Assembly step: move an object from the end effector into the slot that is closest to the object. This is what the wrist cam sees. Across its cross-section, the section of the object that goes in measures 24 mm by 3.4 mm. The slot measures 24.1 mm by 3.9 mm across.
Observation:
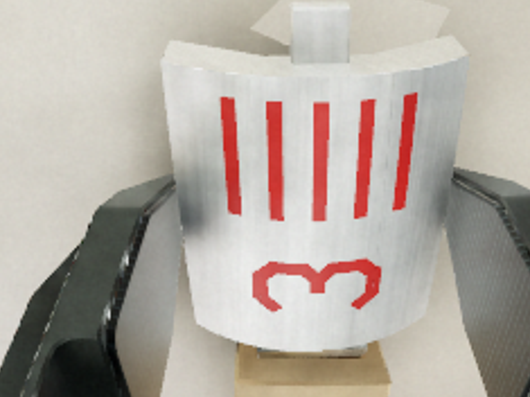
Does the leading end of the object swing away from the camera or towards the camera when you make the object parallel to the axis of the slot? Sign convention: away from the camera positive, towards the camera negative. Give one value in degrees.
-13.4

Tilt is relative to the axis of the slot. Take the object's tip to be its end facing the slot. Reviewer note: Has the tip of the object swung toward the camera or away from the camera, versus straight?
The tip has swung 13.4° away from the camera.

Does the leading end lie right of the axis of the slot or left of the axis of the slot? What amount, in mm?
Right, 0.2 mm

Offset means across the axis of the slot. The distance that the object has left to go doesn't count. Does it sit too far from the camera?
No.

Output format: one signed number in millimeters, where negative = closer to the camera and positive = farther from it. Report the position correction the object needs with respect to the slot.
2.1

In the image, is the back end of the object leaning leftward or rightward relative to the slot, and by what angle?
Leftward, 2.3°

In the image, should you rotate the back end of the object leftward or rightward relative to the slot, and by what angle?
Rightward, 2.3°

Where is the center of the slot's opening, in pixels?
(310, 352)

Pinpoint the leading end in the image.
(311, 352)

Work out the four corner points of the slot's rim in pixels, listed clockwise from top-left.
(257, 346), (361, 347), (364, 357), (257, 356)

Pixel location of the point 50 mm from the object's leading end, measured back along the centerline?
(318, 162)

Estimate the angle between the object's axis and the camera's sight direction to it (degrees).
39.0 degrees

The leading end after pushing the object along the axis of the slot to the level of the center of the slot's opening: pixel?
(311, 358)

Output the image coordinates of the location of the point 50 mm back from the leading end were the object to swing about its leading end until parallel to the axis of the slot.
(332, 137)
